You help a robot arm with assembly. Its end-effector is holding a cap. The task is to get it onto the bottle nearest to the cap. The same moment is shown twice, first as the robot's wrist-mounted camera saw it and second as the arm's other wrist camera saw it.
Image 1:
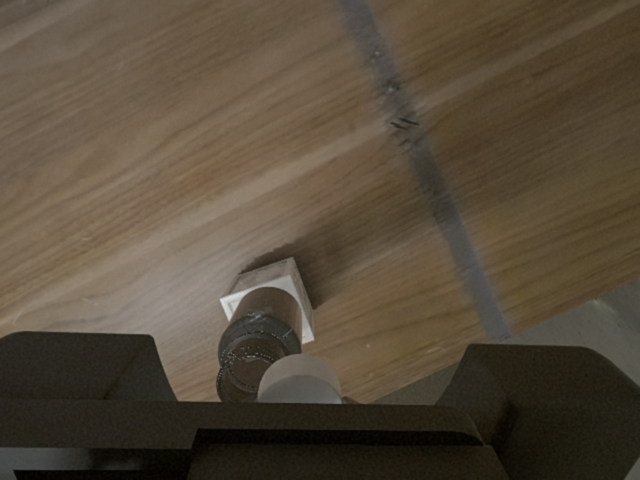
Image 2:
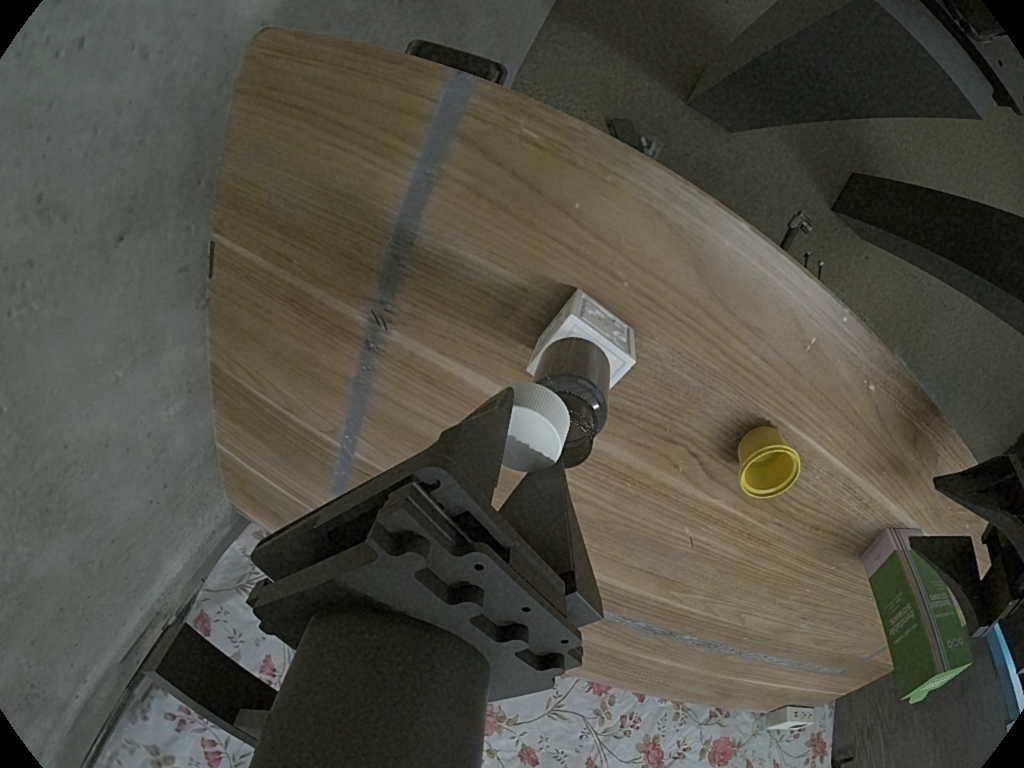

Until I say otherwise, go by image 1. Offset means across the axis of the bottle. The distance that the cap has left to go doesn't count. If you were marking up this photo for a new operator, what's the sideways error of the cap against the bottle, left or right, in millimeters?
Right, 23 mm

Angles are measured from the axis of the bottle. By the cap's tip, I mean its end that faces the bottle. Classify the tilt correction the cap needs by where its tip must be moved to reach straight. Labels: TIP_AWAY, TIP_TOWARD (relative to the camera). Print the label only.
TIP_TOWARD
